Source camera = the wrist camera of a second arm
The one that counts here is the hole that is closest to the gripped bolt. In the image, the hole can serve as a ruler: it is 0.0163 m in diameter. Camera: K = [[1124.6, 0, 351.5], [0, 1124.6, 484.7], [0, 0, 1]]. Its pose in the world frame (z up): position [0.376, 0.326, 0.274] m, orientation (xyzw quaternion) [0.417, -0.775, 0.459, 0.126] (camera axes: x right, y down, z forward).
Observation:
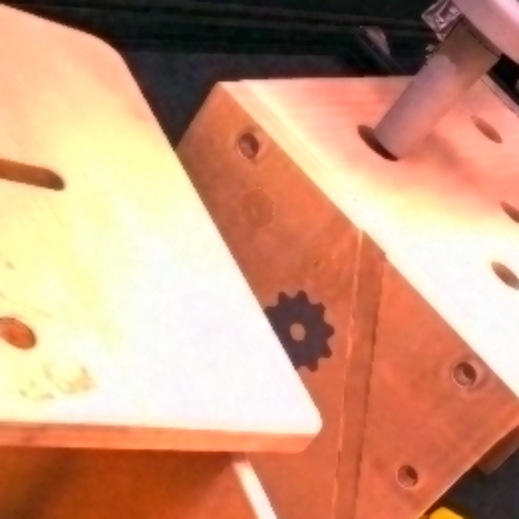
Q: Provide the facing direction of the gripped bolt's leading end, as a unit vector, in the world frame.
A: [0.01, 0.10, -1.00]

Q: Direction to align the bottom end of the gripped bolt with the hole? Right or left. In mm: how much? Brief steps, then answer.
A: Leading end at (388, 145), hole at (378, 142)
Gap along the axis ≈ 1.1 mm
Pushed straight in, it lands at (386, 147)
Its miss has a component of 9.7 px right
Scale that way ≈ 3.18 px/mm
Offset = 9.7 / 3.18 = 3.1 mm
=> Left, 3.1 mm

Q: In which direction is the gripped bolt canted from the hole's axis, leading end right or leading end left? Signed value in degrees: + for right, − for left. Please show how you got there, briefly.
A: Leading end at (388, 145)
50 mm back along its center line: (496, 17)
If it were straight, that would be at (490, 14)
The difference has a component of 7.5 px right
At about 3.42 px/mm, that's 7.5 / 3.42 = 2.2 mm
Its rear end leans asin(2.2 / 50) = 3° that way, so its leading end points left
=> -3

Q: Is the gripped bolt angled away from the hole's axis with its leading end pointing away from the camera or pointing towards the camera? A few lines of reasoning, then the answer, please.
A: If it were straight, the gripped bolt would be seen about 71° from end-on
It's seen about 76° from end-on
Its rear end leans 76 - 71 = 5° away from the camera, so its leading end points towards the camera
=> Towards

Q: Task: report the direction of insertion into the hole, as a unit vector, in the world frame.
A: [0.00, 0.00, -1.00]

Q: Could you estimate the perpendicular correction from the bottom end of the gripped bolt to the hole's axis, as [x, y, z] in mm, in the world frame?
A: [2.2, 2.6, 0.0]

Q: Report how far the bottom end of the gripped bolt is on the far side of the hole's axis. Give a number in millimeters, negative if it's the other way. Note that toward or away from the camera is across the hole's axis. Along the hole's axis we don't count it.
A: 1.5

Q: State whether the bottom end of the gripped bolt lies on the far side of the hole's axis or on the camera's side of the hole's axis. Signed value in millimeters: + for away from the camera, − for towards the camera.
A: 1.5
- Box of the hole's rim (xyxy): [357, 124, 398, 161]
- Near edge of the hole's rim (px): (372, 150)
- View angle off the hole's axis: 70°
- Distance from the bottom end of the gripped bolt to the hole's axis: 3.4 mm
